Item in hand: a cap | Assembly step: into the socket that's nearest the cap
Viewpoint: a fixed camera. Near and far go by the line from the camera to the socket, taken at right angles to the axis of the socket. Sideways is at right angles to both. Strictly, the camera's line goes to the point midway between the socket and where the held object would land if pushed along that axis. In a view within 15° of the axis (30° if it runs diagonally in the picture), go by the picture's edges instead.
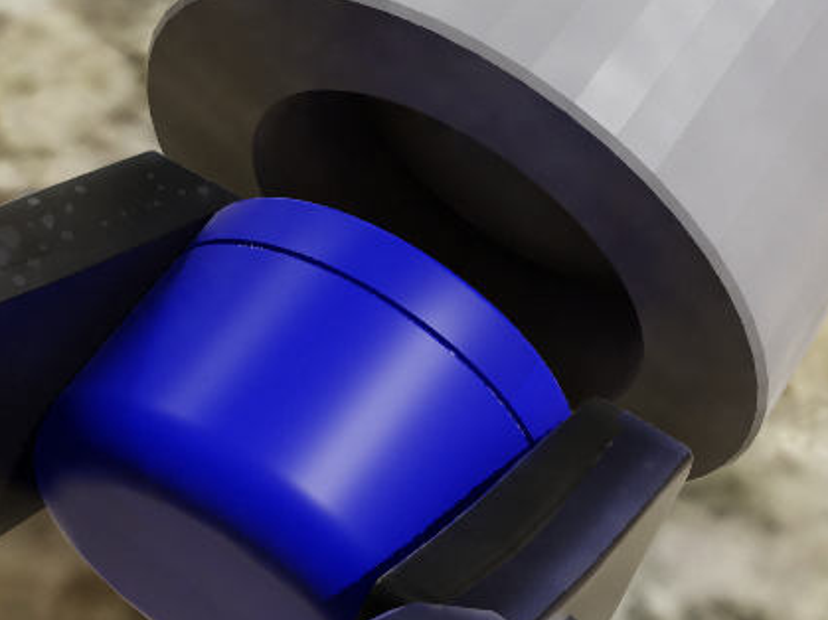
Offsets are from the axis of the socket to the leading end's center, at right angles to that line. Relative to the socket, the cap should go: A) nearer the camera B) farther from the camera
B
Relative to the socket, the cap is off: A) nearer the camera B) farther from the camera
A
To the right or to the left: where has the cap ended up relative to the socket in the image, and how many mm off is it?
To the right, 0.8 mm
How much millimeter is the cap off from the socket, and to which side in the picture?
0.8 mm to the right
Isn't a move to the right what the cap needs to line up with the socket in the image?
No
